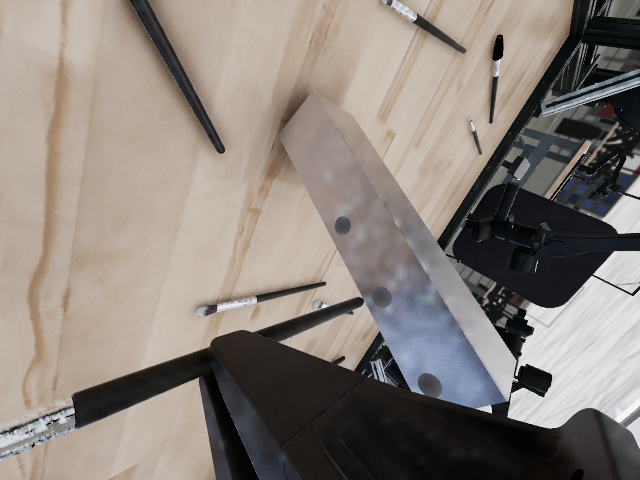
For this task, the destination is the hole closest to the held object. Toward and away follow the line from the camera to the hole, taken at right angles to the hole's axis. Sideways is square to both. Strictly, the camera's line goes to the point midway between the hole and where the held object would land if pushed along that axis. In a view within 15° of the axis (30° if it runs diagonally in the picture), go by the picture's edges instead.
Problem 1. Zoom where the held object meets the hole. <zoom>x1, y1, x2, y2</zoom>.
<zoom>310, 230, 410, 330</zoom>
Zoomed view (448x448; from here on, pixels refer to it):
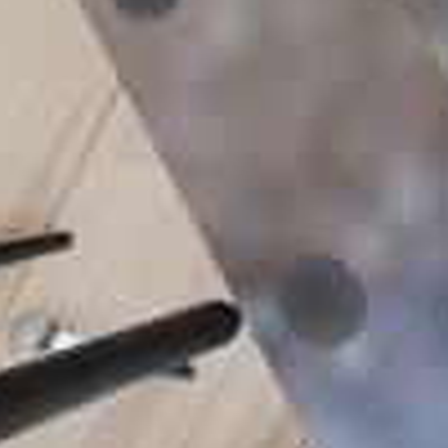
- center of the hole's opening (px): [320, 301]
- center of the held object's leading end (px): [230, 317]
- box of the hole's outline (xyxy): [277, 253, 365, 350]
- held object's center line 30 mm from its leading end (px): [60, 383]
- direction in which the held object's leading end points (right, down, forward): [0.62, -0.02, 0.78]
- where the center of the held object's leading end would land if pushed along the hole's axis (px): [244, 312]
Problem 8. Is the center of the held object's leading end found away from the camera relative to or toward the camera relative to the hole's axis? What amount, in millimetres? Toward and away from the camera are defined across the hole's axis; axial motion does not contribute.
away, 9.3 mm
